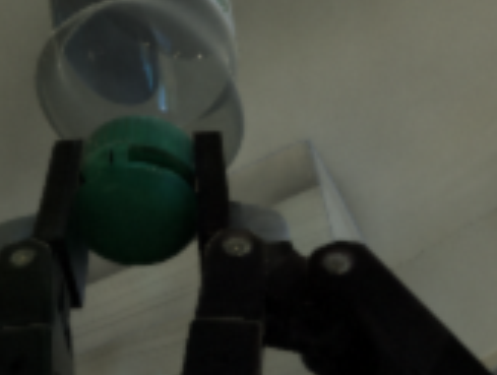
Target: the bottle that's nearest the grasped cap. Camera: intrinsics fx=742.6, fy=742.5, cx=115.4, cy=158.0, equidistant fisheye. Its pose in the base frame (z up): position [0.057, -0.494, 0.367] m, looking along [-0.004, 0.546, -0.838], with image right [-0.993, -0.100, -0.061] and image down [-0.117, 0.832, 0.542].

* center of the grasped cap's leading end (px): [139, 167]
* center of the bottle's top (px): [138, 155]
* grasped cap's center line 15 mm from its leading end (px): [137, 204]
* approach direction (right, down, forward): [0.06, -0.54, 0.84]
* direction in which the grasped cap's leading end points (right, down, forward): [0.06, -0.55, 0.83]
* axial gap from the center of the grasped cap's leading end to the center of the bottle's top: 13.7 mm
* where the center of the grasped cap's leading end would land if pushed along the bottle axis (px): [141, 137]
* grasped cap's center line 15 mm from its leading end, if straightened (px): [137, 203]
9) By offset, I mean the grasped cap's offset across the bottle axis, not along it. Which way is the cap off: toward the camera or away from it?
Toward the camera, 5.5 mm.
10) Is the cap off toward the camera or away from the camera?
toward the camera
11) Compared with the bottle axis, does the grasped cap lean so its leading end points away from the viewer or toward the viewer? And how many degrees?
1° toward
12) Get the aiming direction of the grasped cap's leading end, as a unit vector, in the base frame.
[0.00, -0.01, -1.00]
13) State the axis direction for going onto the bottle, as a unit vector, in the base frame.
[0.00, 0.00, -1.00]
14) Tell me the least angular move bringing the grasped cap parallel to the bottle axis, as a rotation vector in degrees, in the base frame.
[1, 0, 0]
